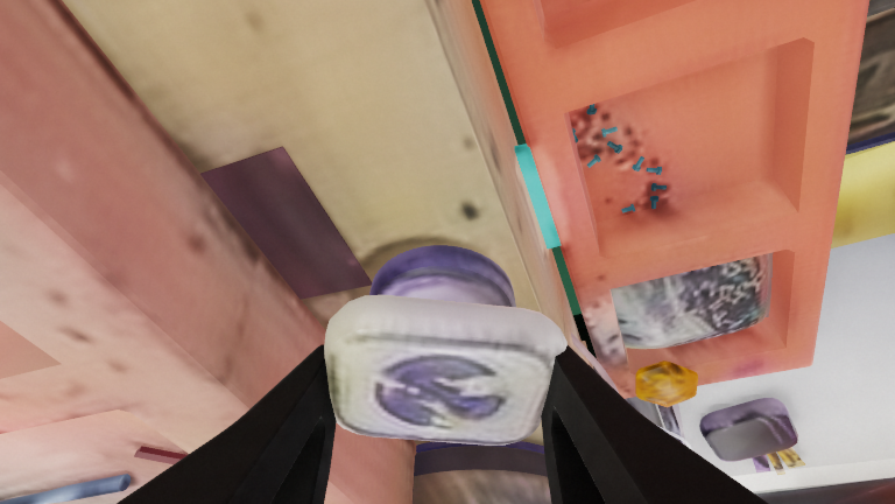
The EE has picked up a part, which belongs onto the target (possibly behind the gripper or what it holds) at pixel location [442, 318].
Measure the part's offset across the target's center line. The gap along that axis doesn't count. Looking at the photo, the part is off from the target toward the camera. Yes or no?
Yes
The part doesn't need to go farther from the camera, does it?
Yes, it does.
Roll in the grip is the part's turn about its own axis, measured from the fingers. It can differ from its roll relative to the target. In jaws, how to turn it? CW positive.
-7°
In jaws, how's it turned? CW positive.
+7°
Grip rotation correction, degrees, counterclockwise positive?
+7°
